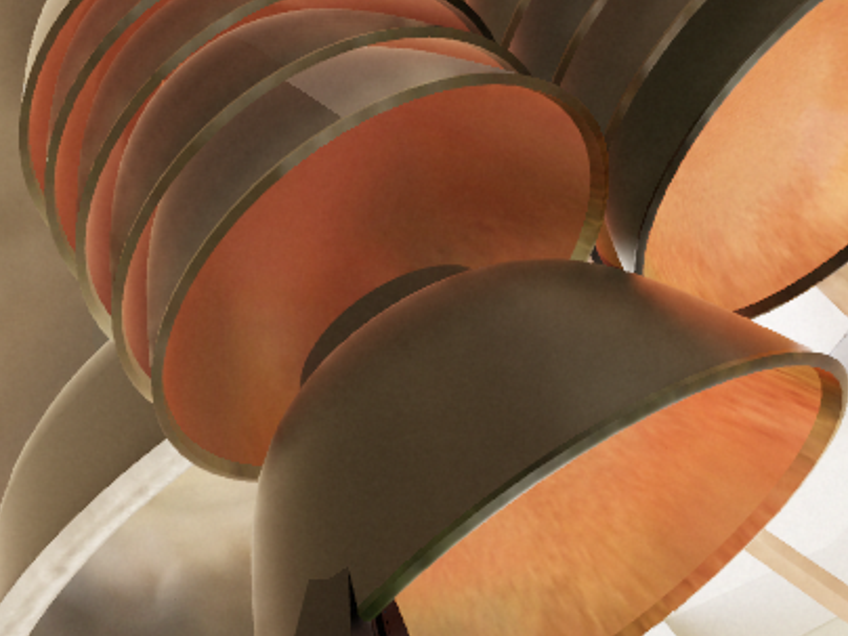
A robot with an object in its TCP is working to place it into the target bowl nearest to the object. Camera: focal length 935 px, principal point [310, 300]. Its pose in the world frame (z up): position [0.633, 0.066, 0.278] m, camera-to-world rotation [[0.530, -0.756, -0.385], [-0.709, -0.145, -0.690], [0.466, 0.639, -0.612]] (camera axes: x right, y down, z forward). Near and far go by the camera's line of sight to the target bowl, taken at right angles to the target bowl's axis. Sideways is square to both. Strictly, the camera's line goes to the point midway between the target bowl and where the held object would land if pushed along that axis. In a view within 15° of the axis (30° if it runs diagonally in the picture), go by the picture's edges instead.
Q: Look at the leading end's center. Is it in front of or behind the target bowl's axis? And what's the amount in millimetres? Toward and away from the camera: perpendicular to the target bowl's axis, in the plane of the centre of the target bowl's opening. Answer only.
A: in front, 5.6 mm
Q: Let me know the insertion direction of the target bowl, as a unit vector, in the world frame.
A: [0.00, 0.00, -1.00]
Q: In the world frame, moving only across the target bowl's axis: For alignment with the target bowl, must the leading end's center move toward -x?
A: no
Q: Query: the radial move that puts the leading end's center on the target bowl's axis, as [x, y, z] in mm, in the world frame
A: [2.6, -7.4, 0.0]
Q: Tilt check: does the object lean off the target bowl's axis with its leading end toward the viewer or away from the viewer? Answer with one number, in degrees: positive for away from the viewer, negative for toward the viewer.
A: 0
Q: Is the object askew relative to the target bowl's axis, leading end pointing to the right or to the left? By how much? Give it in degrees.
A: right, 2°
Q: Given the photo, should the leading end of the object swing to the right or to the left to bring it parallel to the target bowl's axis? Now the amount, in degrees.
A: left, 2°
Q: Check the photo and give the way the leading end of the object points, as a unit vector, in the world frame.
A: [0.04, -0.02, -1.00]
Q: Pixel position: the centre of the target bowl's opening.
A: [398, 308]
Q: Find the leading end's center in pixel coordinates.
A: [400, 348]
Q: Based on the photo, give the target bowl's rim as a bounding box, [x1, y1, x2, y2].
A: [164, 86, 601, 477]
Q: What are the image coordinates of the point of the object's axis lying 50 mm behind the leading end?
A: [528, 530]
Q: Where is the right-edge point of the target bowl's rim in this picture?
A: [597, 150]
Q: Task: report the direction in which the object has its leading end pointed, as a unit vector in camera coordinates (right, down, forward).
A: [-0.44, -0.66, 0.61]
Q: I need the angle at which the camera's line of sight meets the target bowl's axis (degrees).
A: 56°
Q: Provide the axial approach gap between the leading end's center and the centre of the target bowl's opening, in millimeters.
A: 12.8 mm
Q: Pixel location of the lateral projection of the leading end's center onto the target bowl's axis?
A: [427, 344]
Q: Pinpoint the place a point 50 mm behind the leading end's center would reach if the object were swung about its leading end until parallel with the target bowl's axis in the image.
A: [537, 523]
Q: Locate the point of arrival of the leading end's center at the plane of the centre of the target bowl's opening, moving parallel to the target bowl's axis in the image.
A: [371, 311]
